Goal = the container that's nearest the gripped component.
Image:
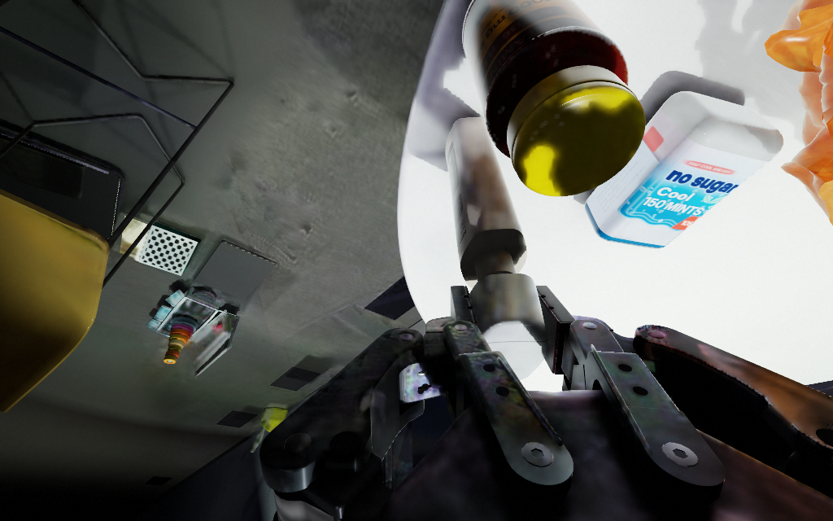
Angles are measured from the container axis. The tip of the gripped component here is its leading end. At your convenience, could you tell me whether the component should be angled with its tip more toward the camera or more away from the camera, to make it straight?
Toward
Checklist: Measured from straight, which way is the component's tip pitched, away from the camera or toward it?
The tip is pitched 5° away from the camera.
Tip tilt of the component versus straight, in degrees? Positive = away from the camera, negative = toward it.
+5°
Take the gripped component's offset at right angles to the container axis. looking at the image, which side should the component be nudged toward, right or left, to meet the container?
right
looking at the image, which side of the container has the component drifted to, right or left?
left
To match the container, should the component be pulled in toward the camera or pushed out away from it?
Pushed out
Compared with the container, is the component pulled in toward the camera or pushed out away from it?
Pulled in
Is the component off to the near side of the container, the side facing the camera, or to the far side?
near
